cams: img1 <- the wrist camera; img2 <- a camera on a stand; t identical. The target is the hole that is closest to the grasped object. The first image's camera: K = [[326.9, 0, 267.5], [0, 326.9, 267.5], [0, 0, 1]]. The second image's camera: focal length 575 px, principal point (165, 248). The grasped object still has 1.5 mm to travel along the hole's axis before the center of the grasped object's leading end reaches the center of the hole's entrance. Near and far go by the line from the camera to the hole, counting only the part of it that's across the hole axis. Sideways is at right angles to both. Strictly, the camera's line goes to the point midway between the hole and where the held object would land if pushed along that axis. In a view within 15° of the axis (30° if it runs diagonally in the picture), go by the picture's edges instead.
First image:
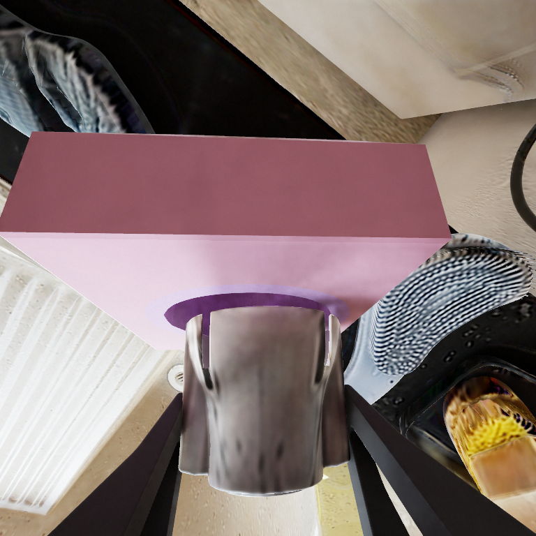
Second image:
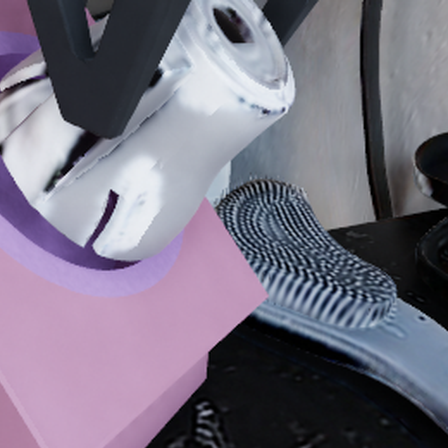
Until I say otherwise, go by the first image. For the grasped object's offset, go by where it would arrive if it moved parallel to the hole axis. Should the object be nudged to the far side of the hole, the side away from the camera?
No
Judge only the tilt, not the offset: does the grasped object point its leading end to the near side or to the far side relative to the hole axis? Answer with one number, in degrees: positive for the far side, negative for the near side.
-1
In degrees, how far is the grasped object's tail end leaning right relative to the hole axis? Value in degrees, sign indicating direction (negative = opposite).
1
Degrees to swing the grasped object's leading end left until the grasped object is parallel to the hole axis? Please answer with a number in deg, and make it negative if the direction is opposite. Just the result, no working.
-1
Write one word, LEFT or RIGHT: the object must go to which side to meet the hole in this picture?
LEFT
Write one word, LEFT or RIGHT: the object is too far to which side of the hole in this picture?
RIGHT
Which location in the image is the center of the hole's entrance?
(249, 320)
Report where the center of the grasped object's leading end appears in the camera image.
(263, 326)
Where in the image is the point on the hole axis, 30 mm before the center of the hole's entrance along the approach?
(249, 398)
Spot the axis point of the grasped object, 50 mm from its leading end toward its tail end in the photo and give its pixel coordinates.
(268, 461)
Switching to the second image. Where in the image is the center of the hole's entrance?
(74, 156)
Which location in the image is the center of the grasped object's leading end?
(96, 157)
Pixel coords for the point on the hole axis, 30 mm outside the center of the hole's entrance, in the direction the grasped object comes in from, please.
(139, 92)
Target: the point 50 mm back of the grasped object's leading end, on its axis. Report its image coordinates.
(222, 46)
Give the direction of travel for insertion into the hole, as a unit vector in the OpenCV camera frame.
[-0.64, 0.43, 0.64]
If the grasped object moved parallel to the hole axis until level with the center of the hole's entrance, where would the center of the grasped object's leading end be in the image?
(93, 160)
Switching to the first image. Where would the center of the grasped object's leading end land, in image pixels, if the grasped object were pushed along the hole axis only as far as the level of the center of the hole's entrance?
(263, 322)
